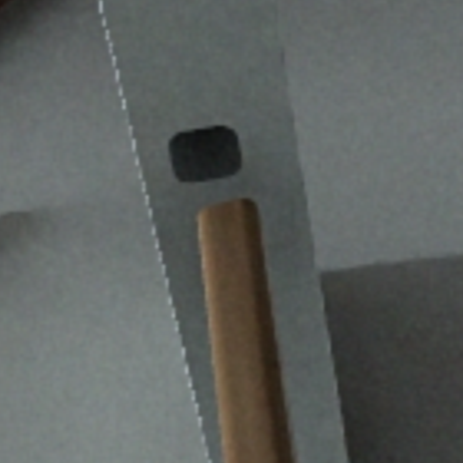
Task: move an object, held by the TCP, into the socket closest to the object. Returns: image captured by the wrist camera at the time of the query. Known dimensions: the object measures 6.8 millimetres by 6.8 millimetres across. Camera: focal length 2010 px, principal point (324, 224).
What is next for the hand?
Twist the object 6° clockwise, as seen from its tail end. Move the object 1.8 mm left and 3.5 mm to the near side. Then slide it straight in.
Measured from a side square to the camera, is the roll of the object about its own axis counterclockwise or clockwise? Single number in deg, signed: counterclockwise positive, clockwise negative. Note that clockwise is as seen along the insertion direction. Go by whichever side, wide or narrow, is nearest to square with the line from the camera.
9
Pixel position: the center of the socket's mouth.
(205, 154)
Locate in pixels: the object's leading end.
(230, 218)
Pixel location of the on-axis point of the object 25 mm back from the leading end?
(252, 388)
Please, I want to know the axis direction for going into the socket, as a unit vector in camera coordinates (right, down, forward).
[-0.13, -0.69, 0.71]
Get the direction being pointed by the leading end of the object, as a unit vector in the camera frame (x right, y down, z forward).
[-0.12, -0.70, 0.71]
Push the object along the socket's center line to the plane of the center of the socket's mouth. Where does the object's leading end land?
(224, 175)
